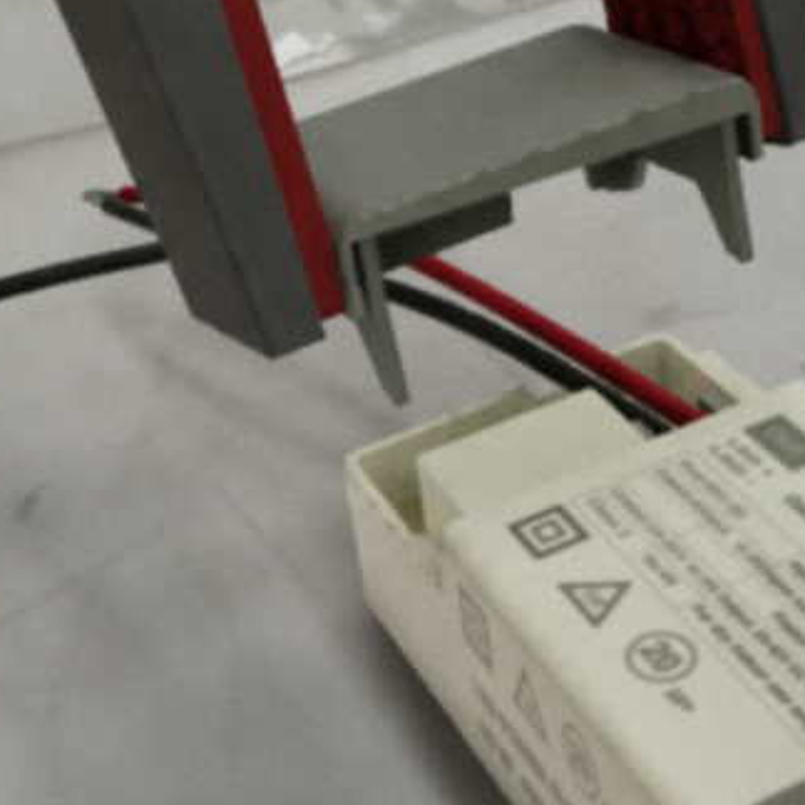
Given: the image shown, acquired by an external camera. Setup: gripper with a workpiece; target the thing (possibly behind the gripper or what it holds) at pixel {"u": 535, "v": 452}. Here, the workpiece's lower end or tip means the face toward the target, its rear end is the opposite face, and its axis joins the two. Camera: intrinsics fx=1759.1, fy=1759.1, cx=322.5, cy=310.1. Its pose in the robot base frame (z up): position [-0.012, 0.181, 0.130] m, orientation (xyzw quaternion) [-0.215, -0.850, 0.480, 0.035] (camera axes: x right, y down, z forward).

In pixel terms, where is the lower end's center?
(517, 290)

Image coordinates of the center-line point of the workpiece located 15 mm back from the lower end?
(490, 136)

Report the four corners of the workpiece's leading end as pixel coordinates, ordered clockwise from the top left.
(291, 320), (616, 192), (754, 259), (397, 408)

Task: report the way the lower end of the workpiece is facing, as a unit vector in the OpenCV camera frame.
[0.20, 0.88, 0.43]

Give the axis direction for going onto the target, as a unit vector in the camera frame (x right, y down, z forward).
[0.15, 0.83, 0.54]

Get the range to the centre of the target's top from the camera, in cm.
16.9 cm

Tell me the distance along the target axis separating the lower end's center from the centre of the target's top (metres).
0.0182 m

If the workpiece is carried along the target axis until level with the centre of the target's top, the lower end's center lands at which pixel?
(533, 450)

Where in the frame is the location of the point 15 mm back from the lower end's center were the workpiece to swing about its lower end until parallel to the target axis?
(501, 143)

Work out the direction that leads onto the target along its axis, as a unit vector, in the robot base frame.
[0.00, 0.00, -1.00]

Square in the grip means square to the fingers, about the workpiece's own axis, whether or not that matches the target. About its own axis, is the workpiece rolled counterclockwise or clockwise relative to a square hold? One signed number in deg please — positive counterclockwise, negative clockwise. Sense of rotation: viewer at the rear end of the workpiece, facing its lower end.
+1

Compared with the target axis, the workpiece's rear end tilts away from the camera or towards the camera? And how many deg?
Away, 7°

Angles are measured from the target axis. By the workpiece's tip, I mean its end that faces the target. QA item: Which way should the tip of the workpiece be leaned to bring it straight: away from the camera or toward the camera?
The tip should be leaned 7° away from the camera.

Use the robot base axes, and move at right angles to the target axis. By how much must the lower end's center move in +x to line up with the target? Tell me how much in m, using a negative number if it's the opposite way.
+0.0001

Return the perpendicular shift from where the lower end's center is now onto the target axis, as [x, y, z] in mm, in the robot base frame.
[0.1, 0.4, 0.0]

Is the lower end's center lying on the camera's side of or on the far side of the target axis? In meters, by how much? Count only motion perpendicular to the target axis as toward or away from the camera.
Far side, 0.0004 m

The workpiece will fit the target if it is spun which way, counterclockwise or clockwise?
clockwise

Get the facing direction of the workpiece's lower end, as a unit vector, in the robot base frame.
[0.00, 0.13, -0.99]

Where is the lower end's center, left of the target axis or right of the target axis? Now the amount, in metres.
Left, 0.0001 m
